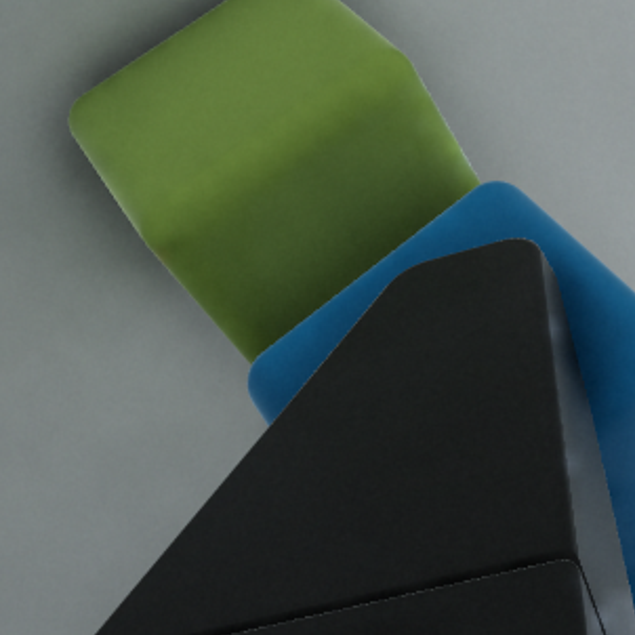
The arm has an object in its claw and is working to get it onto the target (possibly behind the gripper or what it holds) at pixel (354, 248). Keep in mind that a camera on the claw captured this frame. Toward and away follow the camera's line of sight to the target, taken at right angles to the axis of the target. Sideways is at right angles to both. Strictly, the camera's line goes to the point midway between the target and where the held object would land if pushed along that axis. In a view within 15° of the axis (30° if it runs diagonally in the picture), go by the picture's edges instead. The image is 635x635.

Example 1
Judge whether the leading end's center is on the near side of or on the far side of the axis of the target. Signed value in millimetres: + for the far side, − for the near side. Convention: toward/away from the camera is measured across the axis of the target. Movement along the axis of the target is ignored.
5.4
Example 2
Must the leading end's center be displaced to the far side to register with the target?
No
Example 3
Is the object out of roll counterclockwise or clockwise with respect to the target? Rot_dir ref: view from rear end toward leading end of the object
Counterclockwise
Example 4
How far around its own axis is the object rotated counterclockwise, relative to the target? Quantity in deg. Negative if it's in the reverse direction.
2
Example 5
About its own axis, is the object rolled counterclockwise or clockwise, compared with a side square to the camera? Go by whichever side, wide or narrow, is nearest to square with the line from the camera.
Clockwise
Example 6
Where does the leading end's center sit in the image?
[436, 354]
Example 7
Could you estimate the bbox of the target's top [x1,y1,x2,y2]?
[148, 57, 522, 421]
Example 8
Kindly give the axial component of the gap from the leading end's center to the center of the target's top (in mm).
11.2
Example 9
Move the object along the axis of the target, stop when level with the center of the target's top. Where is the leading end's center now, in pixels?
[379, 290]
